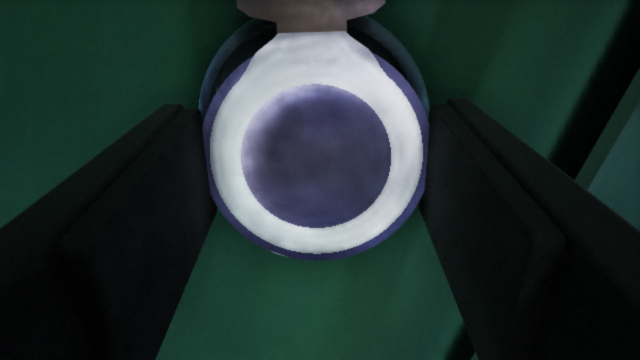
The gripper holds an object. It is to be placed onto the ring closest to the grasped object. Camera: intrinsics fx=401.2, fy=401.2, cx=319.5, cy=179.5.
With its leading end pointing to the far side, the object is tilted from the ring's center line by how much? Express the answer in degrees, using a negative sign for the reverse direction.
5
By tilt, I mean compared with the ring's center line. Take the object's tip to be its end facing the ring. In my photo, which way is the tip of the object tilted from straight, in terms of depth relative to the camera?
Away from the camera
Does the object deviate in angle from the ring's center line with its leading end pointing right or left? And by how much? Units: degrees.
1 degree left
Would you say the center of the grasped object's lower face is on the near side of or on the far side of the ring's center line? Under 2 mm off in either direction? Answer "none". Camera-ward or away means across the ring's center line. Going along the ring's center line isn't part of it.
near side
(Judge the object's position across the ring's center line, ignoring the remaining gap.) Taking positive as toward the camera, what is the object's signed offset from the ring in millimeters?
+4.6 mm
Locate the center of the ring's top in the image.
(312, 131)
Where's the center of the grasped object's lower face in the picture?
(315, 122)
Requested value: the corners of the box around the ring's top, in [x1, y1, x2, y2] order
[196, 5, 430, 231]
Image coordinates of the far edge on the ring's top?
(288, 228)
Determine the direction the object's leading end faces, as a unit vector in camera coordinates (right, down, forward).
[0.01, -0.35, 0.94]
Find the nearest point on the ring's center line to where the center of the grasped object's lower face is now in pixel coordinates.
(309, 144)
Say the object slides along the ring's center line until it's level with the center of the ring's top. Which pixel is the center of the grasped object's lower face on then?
(317, 111)
